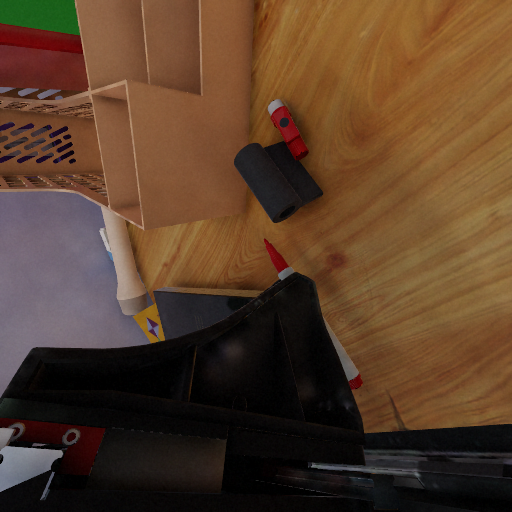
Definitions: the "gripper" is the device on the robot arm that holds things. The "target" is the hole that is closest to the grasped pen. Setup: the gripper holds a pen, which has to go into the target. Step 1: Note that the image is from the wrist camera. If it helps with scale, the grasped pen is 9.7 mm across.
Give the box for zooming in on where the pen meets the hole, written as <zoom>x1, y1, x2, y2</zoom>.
<zoom>210, 180, 310, 280</zoom>
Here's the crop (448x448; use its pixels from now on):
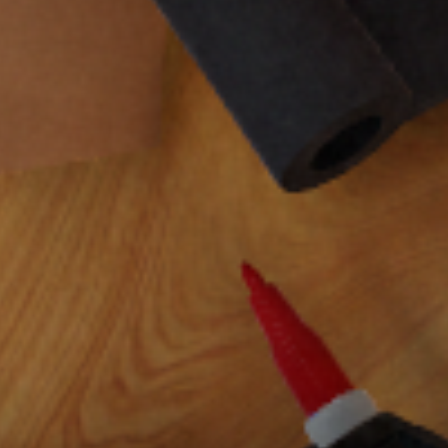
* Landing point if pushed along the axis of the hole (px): [220, 228]

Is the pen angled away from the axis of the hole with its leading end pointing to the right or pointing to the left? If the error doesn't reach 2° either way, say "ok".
ok
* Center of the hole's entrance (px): [346, 144]
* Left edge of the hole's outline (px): [310, 169]
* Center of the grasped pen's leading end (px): [243, 263]
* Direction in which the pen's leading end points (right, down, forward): [-0.50, -0.82, 0.27]
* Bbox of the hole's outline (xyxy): [310, 115, 383, 171]
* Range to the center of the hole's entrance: 16.4 cm
